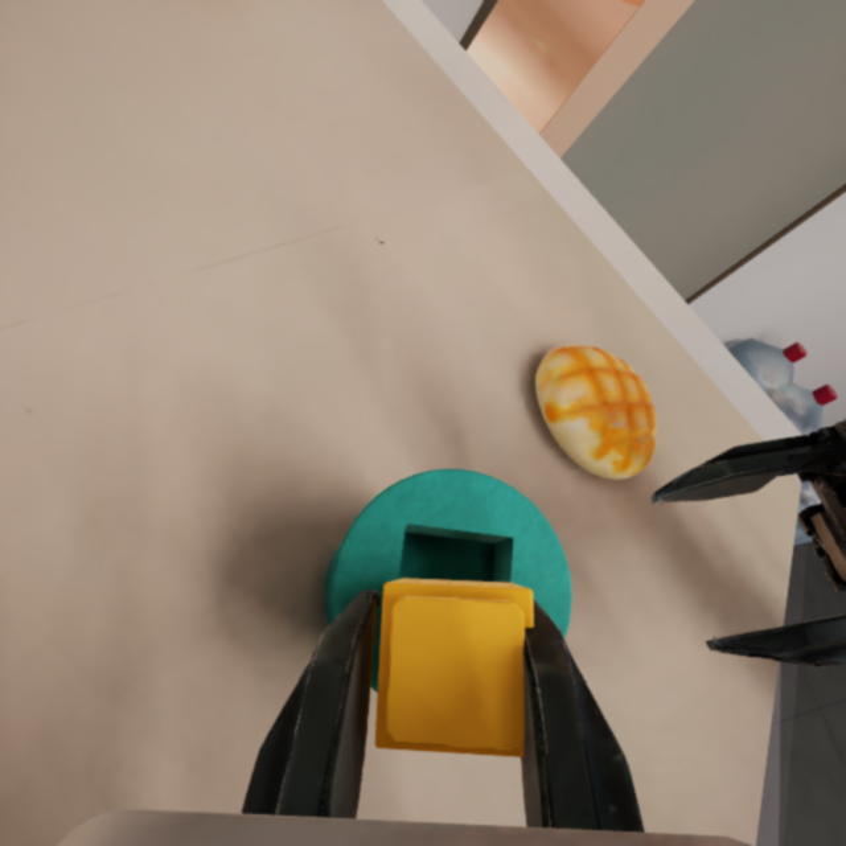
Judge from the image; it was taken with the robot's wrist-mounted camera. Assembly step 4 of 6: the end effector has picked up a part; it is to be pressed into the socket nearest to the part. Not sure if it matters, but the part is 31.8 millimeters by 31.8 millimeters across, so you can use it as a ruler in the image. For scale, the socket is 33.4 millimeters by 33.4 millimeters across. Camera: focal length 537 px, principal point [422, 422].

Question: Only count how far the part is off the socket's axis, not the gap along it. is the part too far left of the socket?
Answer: yes
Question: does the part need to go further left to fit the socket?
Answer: no
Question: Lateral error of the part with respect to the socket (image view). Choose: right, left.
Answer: Left
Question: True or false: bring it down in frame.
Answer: False
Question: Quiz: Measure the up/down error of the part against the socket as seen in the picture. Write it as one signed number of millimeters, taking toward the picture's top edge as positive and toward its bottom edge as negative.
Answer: -14.0 mm
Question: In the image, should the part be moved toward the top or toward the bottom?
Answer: Top
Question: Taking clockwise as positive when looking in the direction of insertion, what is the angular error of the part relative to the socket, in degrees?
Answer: -5°
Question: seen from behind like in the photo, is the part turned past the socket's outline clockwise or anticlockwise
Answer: anticlockwise
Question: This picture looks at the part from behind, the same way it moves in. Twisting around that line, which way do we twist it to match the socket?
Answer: Clockwise.
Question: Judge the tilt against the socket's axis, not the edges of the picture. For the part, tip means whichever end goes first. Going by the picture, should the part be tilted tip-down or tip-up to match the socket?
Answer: tip-down
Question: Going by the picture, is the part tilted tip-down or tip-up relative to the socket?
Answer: tip-up
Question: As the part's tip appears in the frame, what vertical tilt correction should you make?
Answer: Tip tilted down
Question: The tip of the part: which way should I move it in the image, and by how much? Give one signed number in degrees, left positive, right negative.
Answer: 8°
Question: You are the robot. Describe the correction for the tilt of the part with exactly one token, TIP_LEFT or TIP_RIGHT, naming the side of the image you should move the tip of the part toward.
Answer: TIP_LEFT
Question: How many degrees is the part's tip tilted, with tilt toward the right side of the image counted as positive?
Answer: 8°
